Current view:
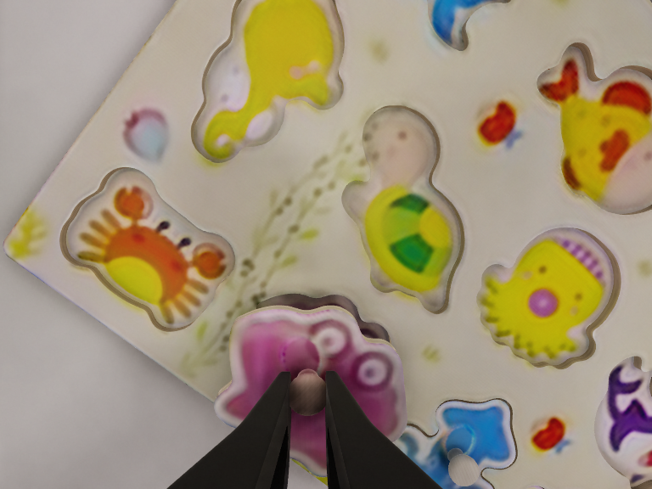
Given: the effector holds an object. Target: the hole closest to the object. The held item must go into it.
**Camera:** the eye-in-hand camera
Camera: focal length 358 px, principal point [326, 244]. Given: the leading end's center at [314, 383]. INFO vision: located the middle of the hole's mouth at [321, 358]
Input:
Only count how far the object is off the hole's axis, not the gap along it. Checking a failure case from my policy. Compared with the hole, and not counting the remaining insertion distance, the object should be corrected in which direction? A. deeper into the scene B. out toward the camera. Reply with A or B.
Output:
A
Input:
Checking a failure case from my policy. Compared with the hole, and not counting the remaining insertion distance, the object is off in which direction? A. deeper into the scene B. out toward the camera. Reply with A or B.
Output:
B
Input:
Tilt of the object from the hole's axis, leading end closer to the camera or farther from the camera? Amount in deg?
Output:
0.1° closer
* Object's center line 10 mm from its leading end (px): [315, 401]
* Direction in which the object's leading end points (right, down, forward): [-0.06, -0.16, 0.99]
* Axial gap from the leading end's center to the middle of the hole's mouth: 27.1 mm
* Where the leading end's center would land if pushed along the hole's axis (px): [312, 346]
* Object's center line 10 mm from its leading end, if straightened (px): [314, 401]
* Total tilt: 0.2°
